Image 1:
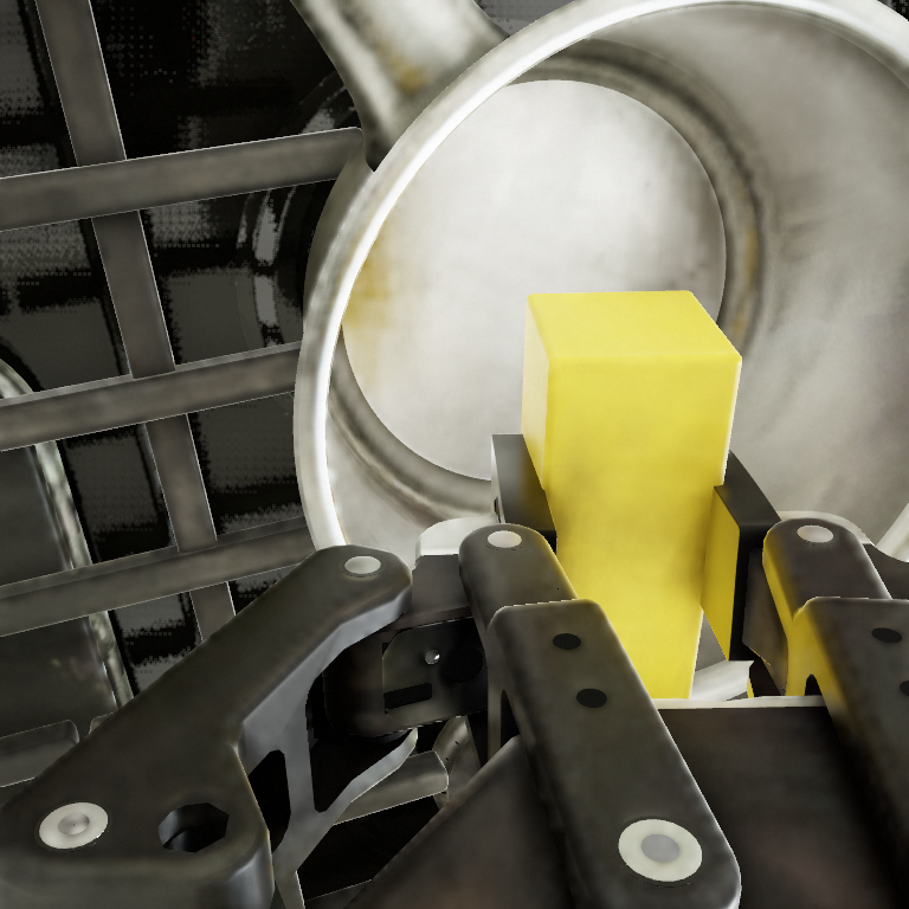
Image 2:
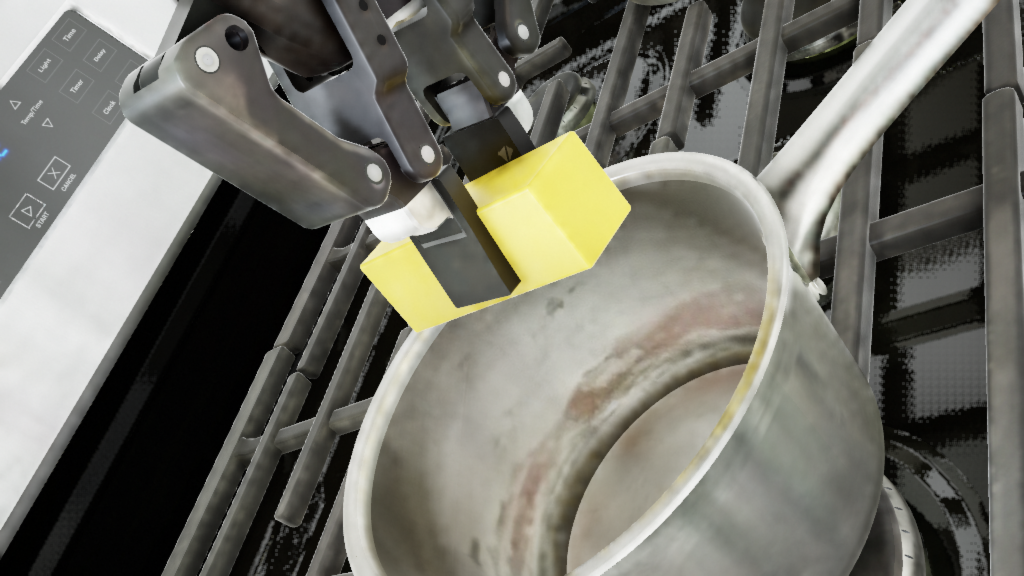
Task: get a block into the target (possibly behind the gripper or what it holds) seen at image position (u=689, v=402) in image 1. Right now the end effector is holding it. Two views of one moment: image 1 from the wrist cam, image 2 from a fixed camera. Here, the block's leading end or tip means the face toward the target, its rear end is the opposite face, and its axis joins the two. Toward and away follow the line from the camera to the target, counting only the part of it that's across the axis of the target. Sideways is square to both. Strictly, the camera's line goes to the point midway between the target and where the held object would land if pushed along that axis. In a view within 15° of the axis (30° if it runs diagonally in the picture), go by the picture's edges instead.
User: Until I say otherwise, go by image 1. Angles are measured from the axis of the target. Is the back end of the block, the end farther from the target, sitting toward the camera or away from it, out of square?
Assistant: Toward the camera
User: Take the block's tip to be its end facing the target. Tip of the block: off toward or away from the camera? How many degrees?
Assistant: Away, 8°
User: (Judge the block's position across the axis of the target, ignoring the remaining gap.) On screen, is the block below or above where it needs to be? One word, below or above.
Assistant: below
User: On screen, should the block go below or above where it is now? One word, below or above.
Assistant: above
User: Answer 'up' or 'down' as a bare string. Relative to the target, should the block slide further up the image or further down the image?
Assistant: up
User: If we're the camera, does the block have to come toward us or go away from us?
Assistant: away from us
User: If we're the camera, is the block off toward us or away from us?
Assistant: toward us
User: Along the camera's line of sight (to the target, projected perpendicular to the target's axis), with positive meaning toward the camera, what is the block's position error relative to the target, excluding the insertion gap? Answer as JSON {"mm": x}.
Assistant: {"mm": 12.0}
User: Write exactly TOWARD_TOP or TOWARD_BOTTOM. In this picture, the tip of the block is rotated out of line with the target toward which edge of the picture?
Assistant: TOWARD_TOP
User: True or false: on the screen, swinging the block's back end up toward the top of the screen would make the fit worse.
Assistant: False
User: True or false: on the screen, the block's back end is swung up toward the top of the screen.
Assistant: False
